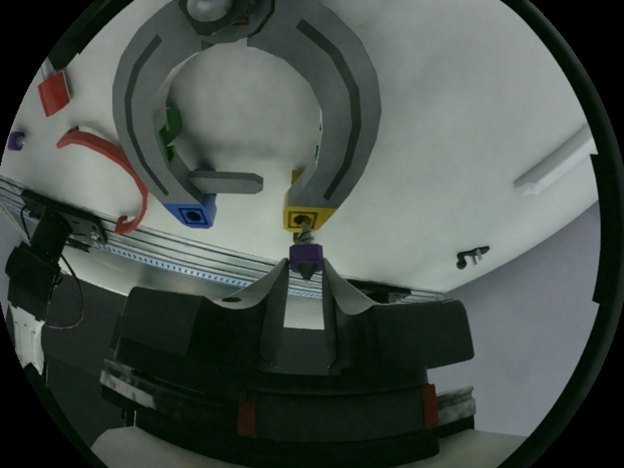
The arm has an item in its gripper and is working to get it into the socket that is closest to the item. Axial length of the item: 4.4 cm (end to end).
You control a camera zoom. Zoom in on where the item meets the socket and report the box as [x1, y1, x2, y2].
[260, 180, 360, 280]
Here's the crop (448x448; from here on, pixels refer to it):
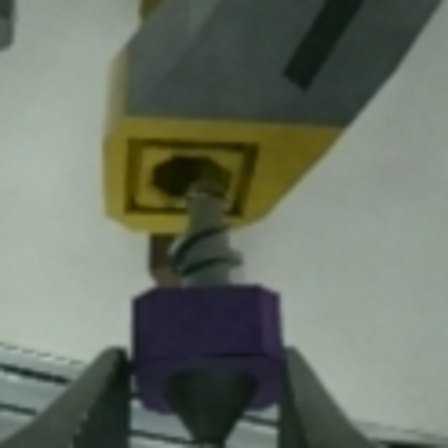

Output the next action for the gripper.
Move the item 2.7 mm left. Then guide it straight in.

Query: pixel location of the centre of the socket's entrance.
(188, 181)

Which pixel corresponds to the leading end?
(205, 188)

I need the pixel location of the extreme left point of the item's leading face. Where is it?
(185, 188)

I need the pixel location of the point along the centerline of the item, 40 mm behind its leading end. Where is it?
(210, 426)

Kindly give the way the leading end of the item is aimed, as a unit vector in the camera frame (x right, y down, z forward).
[-0.03, -0.85, 0.52]

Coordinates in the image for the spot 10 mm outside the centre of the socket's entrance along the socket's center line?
(188, 233)

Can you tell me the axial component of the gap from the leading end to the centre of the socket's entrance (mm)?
1.8 mm

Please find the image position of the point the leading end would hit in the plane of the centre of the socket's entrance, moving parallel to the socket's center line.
(205, 178)
